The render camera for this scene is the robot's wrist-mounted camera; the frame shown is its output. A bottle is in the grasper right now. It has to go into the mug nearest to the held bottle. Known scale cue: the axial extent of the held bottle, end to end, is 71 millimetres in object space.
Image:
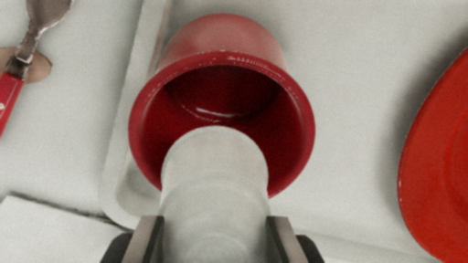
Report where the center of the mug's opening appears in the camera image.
(221, 140)
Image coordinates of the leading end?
(214, 176)
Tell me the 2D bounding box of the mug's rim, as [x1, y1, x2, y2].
[137, 64, 303, 203]
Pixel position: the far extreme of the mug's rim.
(222, 203)
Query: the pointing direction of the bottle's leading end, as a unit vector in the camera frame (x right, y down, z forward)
[-0.04, -0.27, 0.96]
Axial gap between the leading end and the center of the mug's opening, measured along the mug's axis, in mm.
30.0 mm
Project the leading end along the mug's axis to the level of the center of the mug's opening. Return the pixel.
(214, 137)
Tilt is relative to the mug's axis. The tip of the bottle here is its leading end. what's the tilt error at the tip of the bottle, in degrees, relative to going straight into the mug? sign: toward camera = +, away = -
-17°
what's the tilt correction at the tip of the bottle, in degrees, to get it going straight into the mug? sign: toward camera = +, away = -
+17°
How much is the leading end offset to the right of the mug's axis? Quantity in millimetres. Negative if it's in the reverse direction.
-3.2
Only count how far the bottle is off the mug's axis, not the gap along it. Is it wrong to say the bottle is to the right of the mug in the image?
Yes
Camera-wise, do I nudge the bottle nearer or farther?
farther
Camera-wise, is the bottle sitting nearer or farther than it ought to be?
nearer
